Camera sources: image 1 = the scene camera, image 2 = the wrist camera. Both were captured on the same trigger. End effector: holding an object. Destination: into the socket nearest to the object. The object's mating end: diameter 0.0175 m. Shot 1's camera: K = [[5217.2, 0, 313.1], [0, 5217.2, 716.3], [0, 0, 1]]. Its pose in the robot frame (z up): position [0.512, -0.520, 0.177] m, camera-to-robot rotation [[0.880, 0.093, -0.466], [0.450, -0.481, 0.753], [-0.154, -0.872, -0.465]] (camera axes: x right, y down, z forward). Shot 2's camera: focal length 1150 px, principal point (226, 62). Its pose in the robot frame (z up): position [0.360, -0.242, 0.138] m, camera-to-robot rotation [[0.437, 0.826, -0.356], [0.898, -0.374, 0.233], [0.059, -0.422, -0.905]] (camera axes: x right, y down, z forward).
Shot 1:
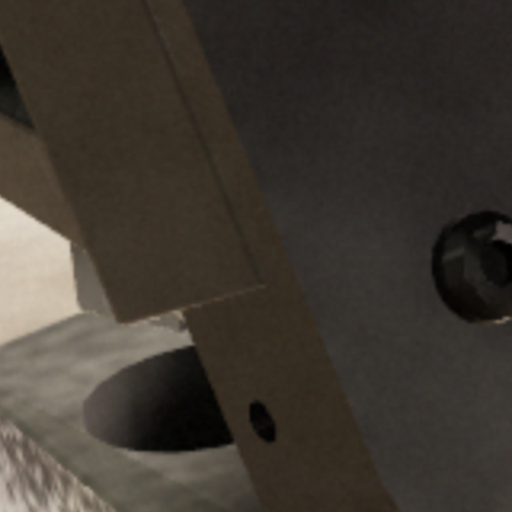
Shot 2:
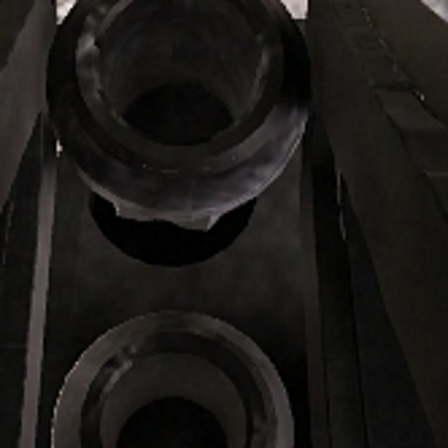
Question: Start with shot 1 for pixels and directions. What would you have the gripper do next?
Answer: Swing the object's top 3.1° left and 5.6° farther from the camera, pivoting on its bottom. Then push it straight in.
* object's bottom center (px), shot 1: (185, 275)
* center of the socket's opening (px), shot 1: (204, 396)
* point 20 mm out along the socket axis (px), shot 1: (159, 145)
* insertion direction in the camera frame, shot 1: [0.15, 0.87, 0.46]
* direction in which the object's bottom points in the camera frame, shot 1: [0.09, 0.83, 0.55]
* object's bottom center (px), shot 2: (175, 150)
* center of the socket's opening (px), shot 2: (172, 182)
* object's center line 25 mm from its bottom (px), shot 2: (180, 73)
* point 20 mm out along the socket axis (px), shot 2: (175, 111)
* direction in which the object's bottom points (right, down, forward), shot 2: [-0.05, 0.32, 0.95]
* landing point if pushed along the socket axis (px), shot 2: (174, 182)
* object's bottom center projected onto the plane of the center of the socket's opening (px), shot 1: (207, 395)
